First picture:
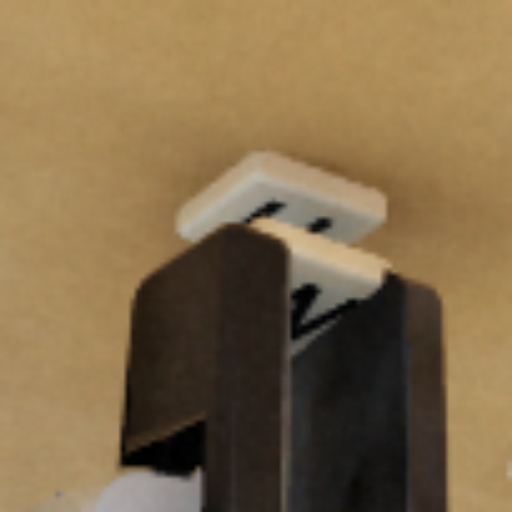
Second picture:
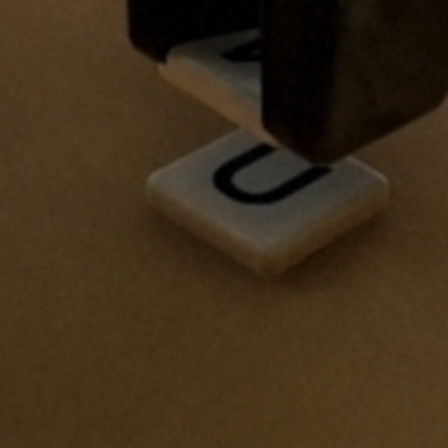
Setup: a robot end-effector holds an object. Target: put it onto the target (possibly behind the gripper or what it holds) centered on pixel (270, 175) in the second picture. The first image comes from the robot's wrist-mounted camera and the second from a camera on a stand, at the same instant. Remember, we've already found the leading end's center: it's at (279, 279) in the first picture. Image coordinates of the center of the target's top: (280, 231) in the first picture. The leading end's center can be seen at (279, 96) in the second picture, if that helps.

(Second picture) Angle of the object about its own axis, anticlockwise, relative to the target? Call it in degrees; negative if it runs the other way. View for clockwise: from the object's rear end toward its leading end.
-2

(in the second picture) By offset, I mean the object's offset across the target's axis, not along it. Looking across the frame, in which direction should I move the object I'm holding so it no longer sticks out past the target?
To the left.

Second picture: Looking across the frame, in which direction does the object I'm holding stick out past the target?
To the right.

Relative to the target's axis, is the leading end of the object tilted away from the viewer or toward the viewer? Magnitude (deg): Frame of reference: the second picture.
Toward, 7°

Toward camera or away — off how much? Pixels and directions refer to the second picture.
4 mm away from the camera.

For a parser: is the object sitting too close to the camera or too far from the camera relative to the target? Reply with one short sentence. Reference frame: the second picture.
It is too far from the camera.
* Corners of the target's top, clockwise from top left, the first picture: (171, 237), (257, 174), (392, 223), (300, 280)
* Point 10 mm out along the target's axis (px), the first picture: (278, 308)
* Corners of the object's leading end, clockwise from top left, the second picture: (151, 74), (283, 47), (402, 117), (275, 154)
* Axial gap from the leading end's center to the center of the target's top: 8 mm
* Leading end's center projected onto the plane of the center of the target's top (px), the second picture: (278, 157)
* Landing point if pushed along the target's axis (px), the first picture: (281, 216)
